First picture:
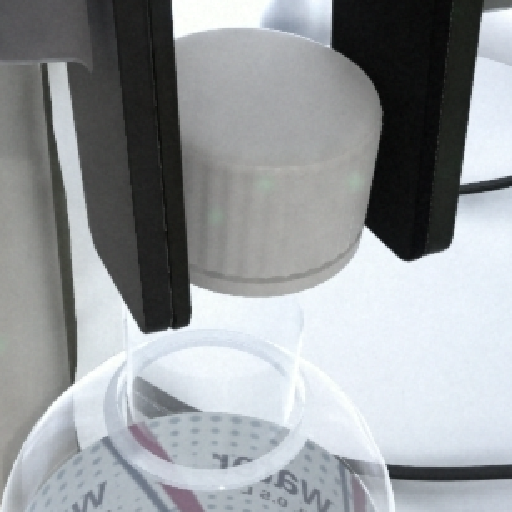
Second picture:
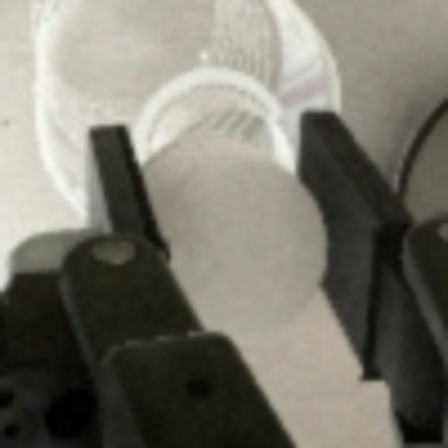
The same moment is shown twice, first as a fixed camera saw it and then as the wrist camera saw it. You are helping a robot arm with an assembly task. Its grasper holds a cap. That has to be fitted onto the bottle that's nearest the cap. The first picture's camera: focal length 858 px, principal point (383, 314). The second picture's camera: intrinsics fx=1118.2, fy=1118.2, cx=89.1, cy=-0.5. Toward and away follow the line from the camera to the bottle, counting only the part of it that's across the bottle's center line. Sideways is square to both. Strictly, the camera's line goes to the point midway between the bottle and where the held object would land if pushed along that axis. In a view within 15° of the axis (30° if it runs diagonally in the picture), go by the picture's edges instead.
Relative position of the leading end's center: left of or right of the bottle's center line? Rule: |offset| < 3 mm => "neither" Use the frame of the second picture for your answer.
Left
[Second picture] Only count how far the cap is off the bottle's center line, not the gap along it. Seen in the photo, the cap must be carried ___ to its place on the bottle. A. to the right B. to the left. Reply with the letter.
A
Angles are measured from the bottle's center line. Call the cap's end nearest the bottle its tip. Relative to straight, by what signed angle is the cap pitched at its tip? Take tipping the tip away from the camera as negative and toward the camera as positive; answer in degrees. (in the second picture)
-2°
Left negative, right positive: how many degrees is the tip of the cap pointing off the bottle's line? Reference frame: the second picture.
-4°
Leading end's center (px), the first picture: (250, 215)
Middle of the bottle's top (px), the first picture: (217, 313)
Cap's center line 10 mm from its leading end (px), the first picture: (255, 149)
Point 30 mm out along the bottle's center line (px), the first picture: (226, 102)
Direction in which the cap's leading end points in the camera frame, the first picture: [-0.17, 0.67, 0.72]
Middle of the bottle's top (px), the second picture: (228, 174)
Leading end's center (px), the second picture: (209, 219)
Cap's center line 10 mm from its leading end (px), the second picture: (223, 237)
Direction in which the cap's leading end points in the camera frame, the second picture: [-0.10, -0.07, 0.99]
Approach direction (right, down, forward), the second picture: [-0.06, -0.14, 0.99]
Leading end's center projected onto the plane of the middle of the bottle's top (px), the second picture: (197, 195)
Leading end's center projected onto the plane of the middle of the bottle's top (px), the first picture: (245, 287)
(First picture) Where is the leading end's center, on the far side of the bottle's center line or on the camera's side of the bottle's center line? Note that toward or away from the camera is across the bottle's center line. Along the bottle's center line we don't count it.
Far side
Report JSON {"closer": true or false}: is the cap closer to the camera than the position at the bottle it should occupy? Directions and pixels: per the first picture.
{"closer": false}
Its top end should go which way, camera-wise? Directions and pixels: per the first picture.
Away from the camera.
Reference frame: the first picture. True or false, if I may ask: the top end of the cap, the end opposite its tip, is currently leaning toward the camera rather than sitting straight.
True
